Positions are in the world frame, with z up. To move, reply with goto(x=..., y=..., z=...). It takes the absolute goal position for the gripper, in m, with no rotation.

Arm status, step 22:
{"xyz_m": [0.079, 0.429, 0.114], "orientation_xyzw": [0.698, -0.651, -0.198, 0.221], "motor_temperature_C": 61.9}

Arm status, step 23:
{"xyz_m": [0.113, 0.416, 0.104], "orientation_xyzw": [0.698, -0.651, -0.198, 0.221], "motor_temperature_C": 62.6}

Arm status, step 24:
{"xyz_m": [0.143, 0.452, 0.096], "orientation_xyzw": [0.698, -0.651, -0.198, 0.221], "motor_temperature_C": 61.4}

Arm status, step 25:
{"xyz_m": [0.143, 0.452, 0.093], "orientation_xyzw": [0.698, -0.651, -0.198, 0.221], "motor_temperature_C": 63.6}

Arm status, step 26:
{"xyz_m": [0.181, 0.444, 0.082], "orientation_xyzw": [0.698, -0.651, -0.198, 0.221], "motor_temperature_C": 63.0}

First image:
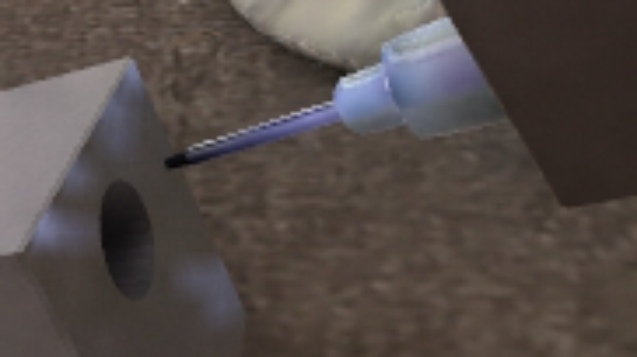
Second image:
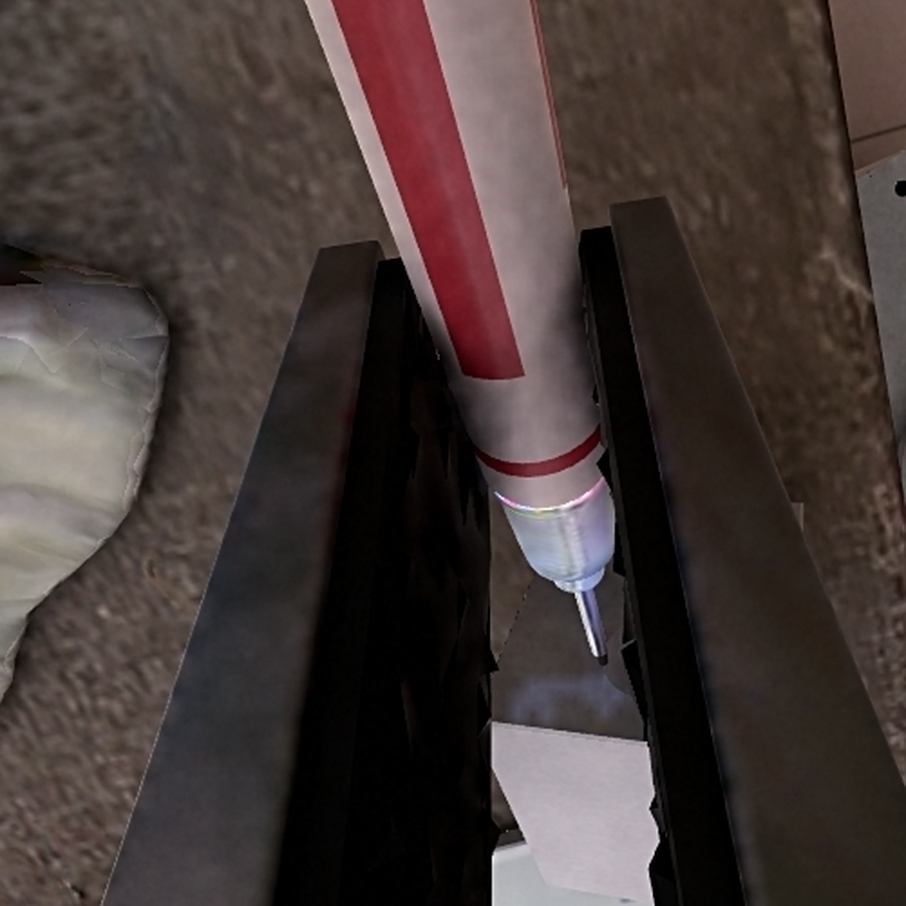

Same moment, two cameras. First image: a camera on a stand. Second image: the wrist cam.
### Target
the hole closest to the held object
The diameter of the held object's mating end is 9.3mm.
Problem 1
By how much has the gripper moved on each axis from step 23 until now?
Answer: [0.068, 0.028, -0.022]
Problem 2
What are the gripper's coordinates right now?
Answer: [0.181, 0.444, 0.082]
